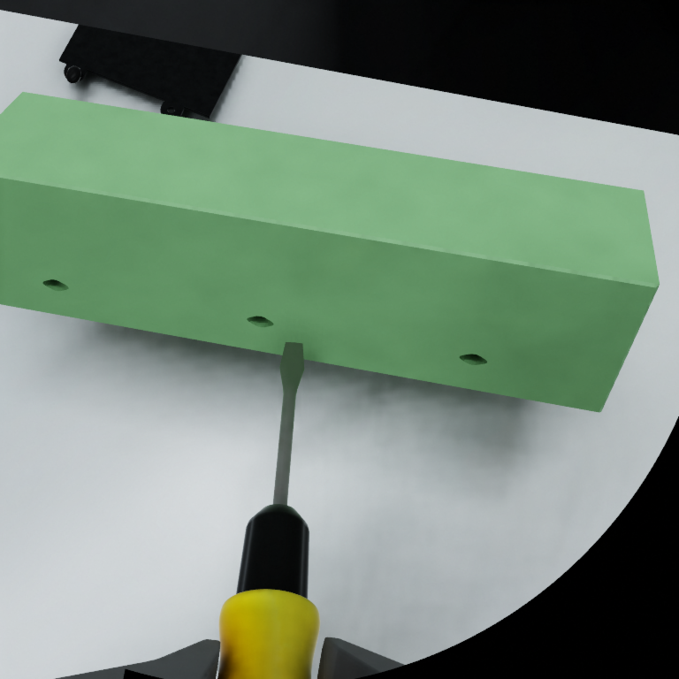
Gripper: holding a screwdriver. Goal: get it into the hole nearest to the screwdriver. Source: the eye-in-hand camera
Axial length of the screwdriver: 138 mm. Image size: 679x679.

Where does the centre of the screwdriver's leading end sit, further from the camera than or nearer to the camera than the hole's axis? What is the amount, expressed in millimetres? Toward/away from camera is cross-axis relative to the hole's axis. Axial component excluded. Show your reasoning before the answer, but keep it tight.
Leading end at (294, 343), hole at (260, 321)
Gap along the axis ≈ 7.6 mm
Pushed straight in, it lands at (301, 321)
Its miss has a component of 13.7 px nearer to the camera
Scale that way ≈ 2.98 px/mm
Offset = 13.7 / 2.98 = 4.6 mm
Answer: Nearer, 4.6 mm
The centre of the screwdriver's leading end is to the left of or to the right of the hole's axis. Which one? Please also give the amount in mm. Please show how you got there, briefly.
Leading end at (294, 343), hole at (260, 321)
Gap along the axis ≈ 7.6 mm
Pushed straight in, it lands at (301, 321)
Its miss has a component of 38.4 px to the right
Scale that way ≈ 4.19 px/mm
Offset = 38.4 / 4.19 = 9.2 mm
Answer: Right, 9.2 mm
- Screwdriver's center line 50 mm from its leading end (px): (277, 532)
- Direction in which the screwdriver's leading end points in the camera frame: [0.02, -0.71, 0.71]
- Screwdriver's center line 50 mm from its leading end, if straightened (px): (236, 525)
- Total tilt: 9°
